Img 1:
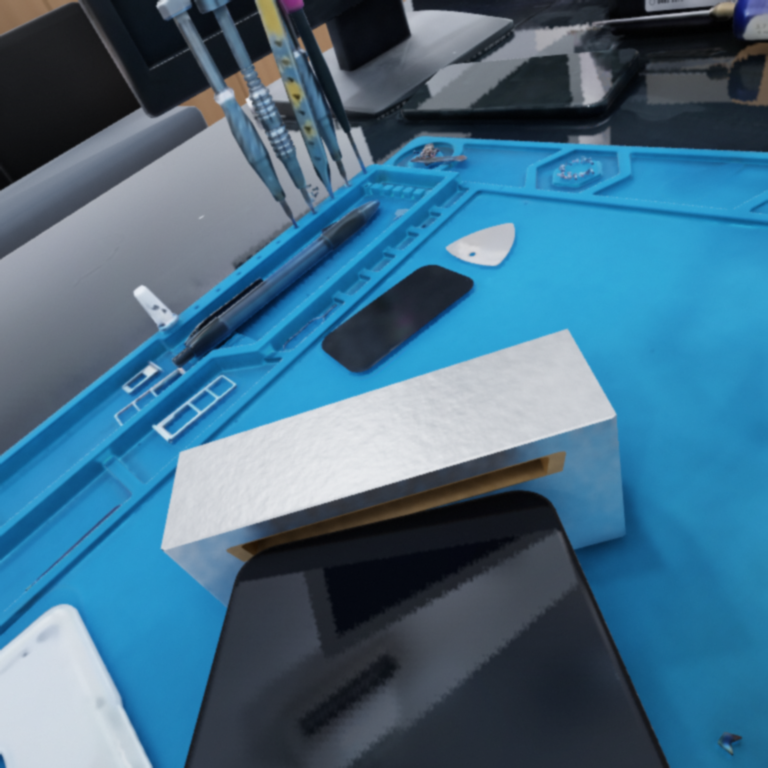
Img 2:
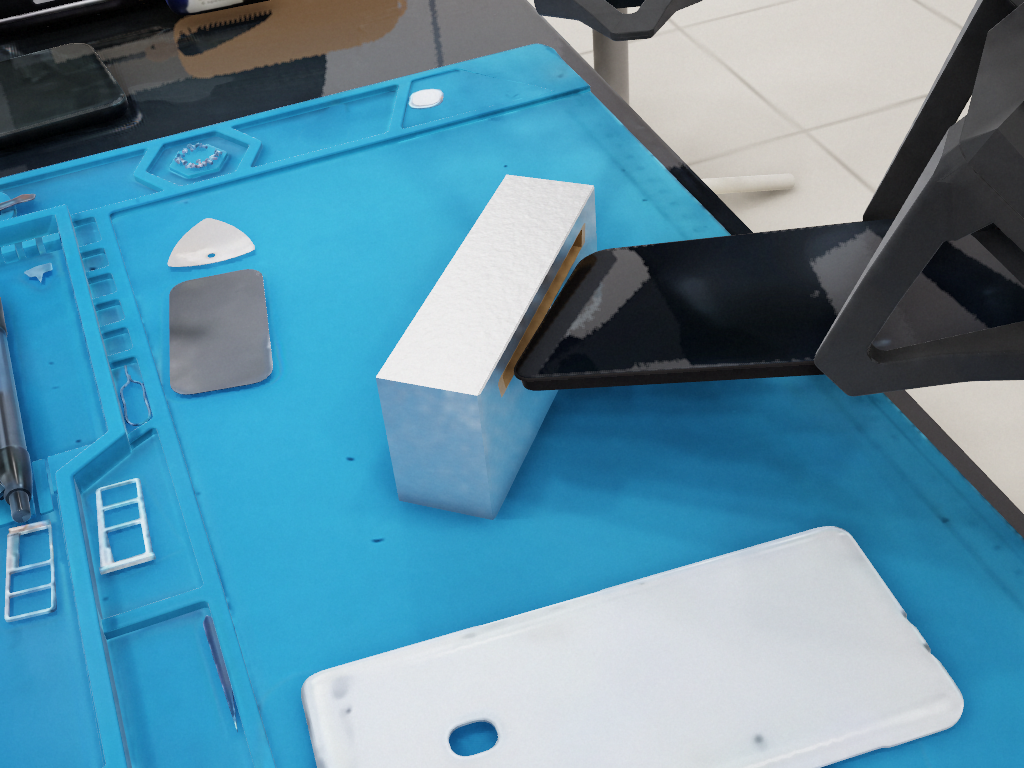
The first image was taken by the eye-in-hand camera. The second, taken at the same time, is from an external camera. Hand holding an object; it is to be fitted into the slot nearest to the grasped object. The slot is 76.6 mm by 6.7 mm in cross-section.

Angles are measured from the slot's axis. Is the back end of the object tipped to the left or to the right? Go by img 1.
left
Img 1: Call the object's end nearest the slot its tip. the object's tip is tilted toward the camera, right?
no
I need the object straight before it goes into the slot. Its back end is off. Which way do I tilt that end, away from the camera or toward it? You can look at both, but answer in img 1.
Away from the camera.
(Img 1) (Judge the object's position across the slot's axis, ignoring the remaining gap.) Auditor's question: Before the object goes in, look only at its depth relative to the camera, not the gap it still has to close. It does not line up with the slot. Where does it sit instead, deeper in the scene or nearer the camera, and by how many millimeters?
Deeper in the scene, 3.7 mm
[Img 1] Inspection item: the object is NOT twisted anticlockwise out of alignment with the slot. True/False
True
